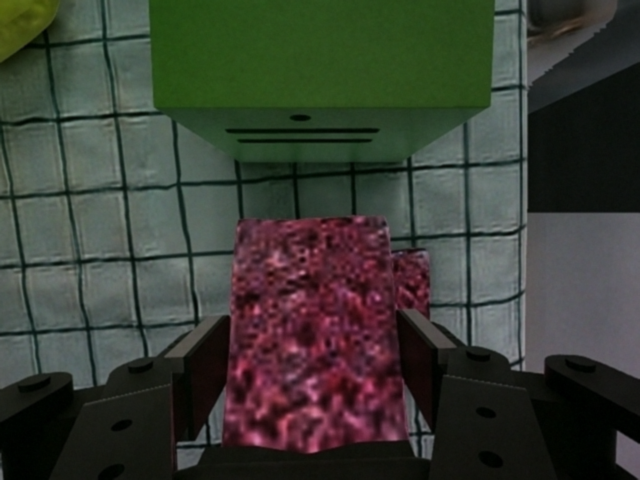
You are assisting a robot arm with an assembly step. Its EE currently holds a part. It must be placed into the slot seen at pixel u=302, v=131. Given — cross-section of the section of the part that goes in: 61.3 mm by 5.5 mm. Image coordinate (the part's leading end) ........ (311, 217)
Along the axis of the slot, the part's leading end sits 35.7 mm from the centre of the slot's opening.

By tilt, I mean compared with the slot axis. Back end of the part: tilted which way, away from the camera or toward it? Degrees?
Toward the camera, 22.7°

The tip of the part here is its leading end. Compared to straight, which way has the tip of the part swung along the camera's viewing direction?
Away from the camera
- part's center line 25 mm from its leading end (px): (312, 278)
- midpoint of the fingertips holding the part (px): (313, 340)
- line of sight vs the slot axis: 75.9°
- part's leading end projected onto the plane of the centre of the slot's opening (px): (310, 127)

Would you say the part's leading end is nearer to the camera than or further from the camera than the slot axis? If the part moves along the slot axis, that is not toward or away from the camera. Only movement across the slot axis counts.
nearer

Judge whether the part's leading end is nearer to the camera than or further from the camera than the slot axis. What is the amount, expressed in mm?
5.9 mm nearer
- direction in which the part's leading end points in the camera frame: [-0.02, -0.95, 0.30]
